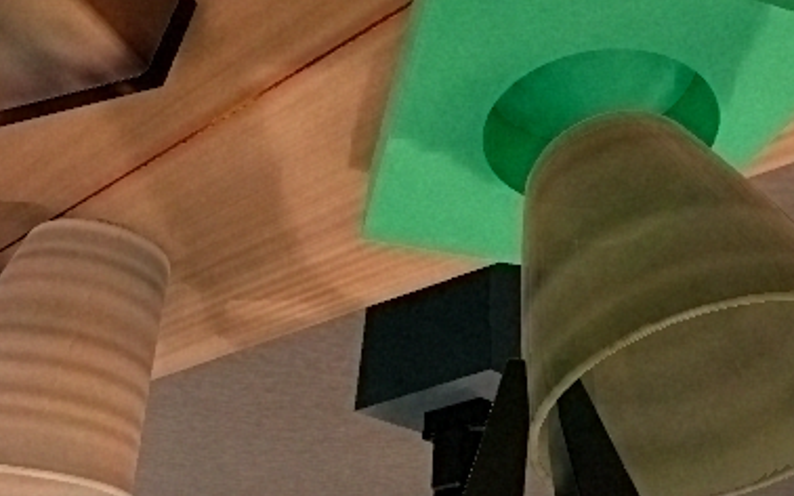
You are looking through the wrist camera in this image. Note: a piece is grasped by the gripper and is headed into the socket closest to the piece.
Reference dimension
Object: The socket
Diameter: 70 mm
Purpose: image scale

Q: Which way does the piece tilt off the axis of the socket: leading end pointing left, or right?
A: left

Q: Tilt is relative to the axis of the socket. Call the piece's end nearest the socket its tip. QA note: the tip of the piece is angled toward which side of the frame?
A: Left

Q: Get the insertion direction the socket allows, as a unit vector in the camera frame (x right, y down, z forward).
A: [0.00, -0.82, 0.58]

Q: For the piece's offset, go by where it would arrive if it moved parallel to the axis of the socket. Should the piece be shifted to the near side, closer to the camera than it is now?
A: Yes

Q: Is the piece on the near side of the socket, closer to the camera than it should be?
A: No

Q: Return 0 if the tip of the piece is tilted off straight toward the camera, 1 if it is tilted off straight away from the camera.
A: 1

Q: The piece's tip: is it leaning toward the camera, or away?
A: away

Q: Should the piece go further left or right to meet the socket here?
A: left

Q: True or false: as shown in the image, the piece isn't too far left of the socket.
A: True

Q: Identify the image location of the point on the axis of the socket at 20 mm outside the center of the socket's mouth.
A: (606, 193)

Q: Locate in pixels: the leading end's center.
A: (610, 182)

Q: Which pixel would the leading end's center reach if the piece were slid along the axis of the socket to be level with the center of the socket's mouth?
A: (607, 162)

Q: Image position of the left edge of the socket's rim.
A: (485, 157)
